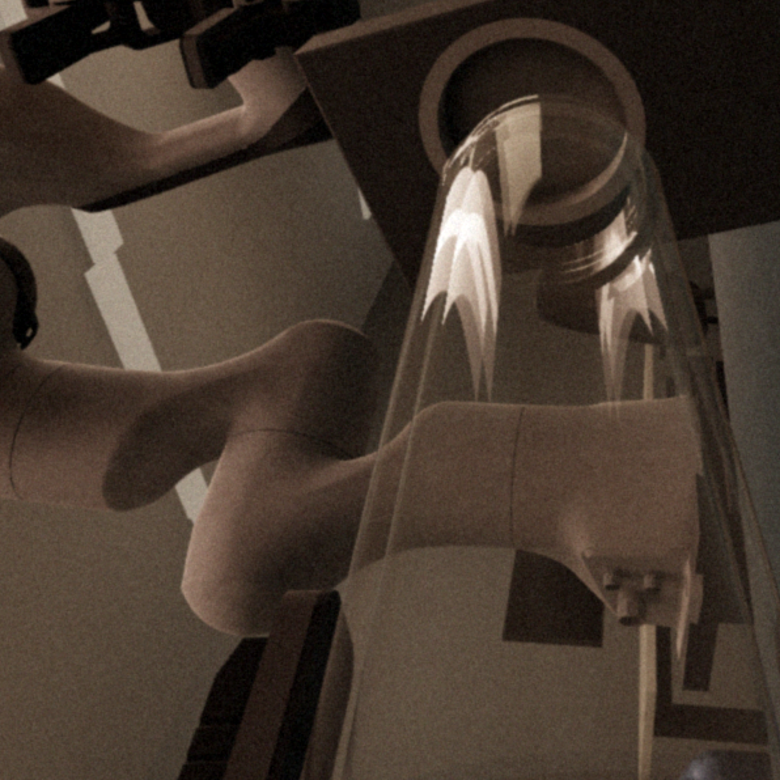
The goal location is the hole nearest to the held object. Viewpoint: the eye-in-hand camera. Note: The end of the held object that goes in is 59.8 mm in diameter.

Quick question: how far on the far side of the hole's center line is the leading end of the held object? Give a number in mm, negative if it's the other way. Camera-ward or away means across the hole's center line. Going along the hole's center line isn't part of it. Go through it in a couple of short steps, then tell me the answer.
Leading end at [549, 177], hole at [531, 129]
Gap along the axis ≈ 5.3 mm
Pushed straight in, it lands at [551, 169]
Its miss has a component of 33.9 px away from the camera
Scale that way ≈ 2.74 px/mm
Offset = 33.9 / 2.74 = 12.4 mm
Answer: 12.4
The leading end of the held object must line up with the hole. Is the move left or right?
left
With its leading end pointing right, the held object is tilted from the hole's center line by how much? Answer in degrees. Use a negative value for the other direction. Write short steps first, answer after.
Leading end at [549, 177]
50 mm back along its center line: [552, 266]
If it were straight, that would be at [529, 269]
The difference has a component of 20.8 px right
At about 3.76 px/mm, that's 20.8 / 3.76 = 5.5 mm
Its back end leans asin(5.5 / 50) = 6° that way, so its leading end points left
Answer: -6
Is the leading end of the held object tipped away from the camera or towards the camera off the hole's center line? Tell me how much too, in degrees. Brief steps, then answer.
If it were straight, the held object would be seen about 30° from end-on
It's seen about 28° from end-on
Its back end leans 30 - 28 = 2° towards the camera, so its leading end points away from the camera
Answer: 2° away
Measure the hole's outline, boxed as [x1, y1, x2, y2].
[437, 37, 626, 210]
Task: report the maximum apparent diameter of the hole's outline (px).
191
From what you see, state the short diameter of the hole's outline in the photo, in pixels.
170
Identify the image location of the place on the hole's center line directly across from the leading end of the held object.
[529, 136]
